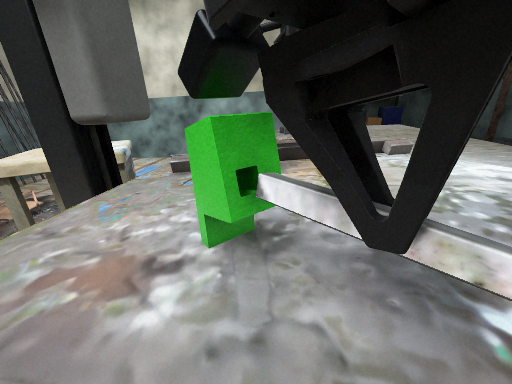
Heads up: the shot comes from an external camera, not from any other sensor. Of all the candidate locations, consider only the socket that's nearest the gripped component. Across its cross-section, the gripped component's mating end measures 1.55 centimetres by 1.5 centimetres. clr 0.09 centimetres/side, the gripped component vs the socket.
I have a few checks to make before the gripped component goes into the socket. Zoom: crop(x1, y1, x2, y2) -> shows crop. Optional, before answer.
crop(210, 100, 350, 240)
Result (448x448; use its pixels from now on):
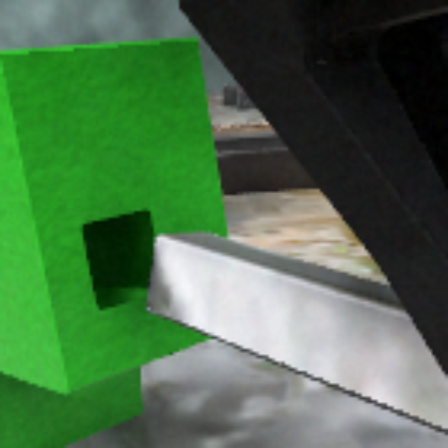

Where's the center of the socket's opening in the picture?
(124, 259)

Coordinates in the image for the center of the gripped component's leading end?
(173, 269)

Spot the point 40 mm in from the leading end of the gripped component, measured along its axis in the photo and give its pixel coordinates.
(358, 336)

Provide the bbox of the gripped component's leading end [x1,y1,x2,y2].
[142, 230, 204, 311]

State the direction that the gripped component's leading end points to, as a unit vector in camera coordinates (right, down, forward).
[-0.72, -0.29, 0.64]

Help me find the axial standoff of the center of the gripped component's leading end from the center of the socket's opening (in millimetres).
8.3 mm

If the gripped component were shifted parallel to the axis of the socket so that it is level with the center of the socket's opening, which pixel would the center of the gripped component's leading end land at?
(148, 268)

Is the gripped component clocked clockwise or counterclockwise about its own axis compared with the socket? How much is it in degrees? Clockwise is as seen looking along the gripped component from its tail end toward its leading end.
Clockwise, 11°

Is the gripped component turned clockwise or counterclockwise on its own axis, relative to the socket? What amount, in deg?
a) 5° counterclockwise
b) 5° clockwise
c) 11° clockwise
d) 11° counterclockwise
c

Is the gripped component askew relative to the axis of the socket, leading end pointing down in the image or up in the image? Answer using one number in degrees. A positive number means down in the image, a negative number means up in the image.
-14

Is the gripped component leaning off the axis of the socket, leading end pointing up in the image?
Yes

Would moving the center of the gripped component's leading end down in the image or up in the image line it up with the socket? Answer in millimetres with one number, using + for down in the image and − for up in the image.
-1.8

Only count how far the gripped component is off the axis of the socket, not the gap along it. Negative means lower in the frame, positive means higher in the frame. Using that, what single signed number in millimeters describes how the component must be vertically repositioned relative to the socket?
+1.8 mm

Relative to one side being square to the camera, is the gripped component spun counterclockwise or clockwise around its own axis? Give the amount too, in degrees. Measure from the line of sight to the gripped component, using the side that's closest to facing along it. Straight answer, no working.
Counterclockwise, 17°

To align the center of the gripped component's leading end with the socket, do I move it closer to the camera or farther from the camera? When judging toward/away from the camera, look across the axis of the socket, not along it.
Closer

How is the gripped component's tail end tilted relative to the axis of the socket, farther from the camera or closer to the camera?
Farther

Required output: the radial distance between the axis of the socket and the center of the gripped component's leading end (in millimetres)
6.4 mm
